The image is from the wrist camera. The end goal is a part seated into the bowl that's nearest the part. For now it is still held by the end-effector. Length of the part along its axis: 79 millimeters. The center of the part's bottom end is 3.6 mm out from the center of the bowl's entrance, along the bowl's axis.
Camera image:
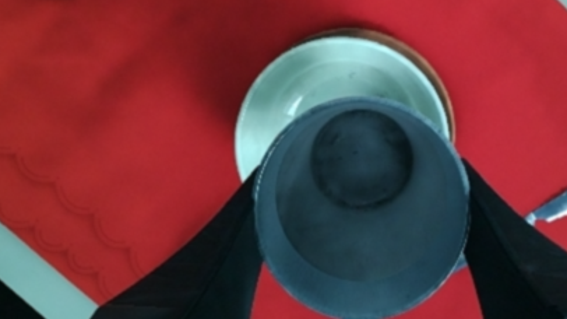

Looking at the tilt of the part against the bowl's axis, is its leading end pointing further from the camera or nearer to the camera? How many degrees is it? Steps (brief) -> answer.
Leading end at (361,158)
50 mm back along its center line: (361,183)
If it were straight, that would be at (361,192)
The difference has a component of 8.8 px nearer to the camera
At about 2.28 px/mm, that's 8.8 / 2.28 = 3.9 mm
Its tail end leans asin(3.9 / 50) = 4° that way, so its leading end points further from the camera
So: 4 degrees further
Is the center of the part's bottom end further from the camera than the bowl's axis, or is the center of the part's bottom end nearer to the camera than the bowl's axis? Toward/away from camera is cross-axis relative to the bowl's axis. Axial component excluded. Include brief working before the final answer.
Leading end at (361,158), bowl at (342,145)
Gap along the axis ≈ 3.6 mm
Pushed straight in, it lands at (361,156)
Its miss has a component of 8.9 px further from the camera
Scale that way ≈ 1.67 px/mm
Offset = 8.9 / 1.67 = 5.3 mm
So: further
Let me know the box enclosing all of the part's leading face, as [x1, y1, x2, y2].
[312, 108, 410, 208]
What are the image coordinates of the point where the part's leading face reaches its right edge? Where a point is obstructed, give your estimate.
(410,163)
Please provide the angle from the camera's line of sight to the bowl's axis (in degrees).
15
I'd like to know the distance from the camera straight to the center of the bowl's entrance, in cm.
20.4 cm
